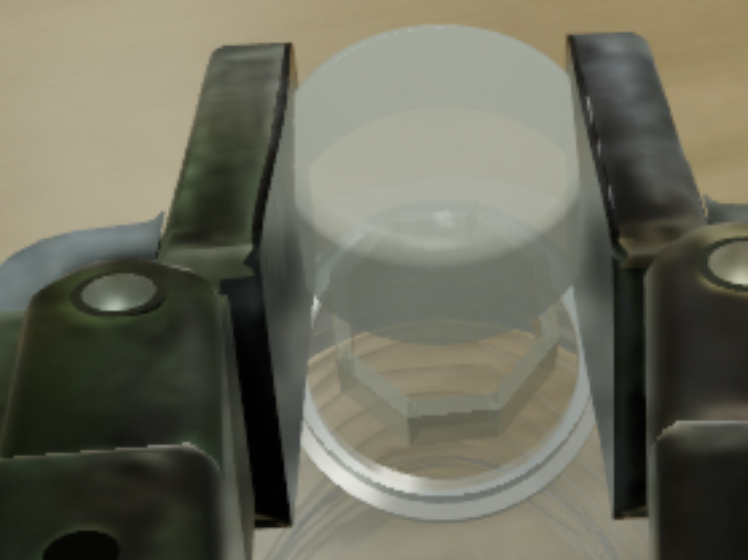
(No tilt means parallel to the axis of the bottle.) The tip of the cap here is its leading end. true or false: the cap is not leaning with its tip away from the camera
true
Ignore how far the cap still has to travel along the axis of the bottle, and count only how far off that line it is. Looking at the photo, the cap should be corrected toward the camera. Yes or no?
Yes
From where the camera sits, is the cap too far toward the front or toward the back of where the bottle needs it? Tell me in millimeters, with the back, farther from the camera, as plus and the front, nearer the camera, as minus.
+4.7 mm
